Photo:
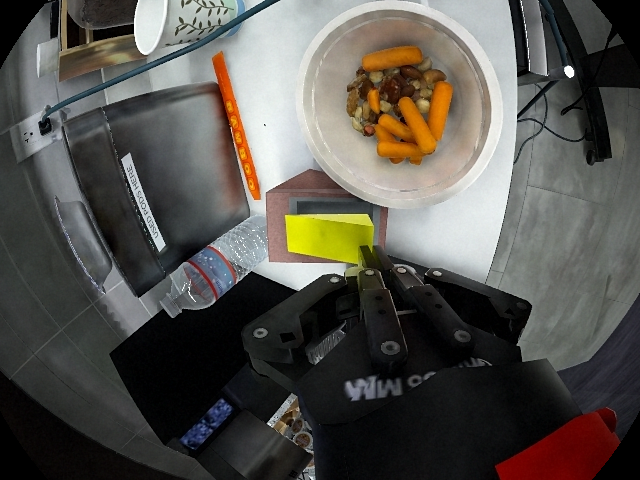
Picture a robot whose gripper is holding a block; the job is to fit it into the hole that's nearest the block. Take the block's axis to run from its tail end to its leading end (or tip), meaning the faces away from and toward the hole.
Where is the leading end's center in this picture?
(326, 232)
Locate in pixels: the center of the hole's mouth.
(335, 221)
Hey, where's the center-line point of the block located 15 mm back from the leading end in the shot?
(327, 240)
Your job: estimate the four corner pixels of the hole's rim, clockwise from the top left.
(296, 201), (373, 202), (371, 241), (297, 241)
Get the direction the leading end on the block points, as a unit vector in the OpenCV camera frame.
[0.00, -0.40, 0.92]
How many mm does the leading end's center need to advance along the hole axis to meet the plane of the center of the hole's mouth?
Hard to tell from nearly end-on: about 28 to 51 mm. A side view would help.
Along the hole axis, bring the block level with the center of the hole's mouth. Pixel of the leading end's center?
(325, 222)
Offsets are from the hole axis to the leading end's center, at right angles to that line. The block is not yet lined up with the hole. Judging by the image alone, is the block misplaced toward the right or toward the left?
Toward the left
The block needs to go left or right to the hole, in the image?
Right
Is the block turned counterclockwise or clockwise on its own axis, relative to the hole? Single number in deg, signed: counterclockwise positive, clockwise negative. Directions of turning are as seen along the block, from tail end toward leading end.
1.5
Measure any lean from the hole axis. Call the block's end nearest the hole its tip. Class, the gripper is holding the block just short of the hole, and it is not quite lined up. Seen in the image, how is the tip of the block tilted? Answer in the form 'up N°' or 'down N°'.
up 5.2°
